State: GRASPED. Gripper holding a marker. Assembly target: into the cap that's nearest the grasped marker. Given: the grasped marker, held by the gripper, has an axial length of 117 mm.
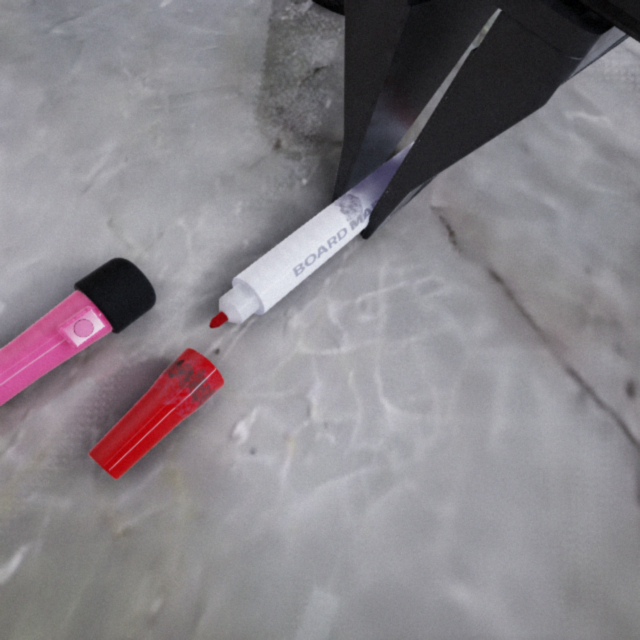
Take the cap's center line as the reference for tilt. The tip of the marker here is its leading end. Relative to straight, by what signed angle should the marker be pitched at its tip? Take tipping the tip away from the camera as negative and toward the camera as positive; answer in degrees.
+1.9°
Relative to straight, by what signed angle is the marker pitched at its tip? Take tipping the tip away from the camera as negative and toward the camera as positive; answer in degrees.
-1.9°
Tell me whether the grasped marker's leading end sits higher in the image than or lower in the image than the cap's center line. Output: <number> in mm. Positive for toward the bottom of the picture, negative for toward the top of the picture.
-7
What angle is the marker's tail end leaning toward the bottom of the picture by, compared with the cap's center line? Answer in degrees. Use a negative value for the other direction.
3.7
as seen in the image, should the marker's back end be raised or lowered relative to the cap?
it should be raised.
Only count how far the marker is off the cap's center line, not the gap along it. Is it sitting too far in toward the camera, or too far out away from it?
Too far out away from it
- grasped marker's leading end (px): (209, 327)
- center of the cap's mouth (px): (205, 366)
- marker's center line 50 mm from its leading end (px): (323, 236)
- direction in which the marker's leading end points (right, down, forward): [-0.65, 0.60, -0.46]
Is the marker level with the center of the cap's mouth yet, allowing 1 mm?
no
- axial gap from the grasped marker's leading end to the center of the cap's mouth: 10 mm
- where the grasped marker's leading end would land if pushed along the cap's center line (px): (184, 351)
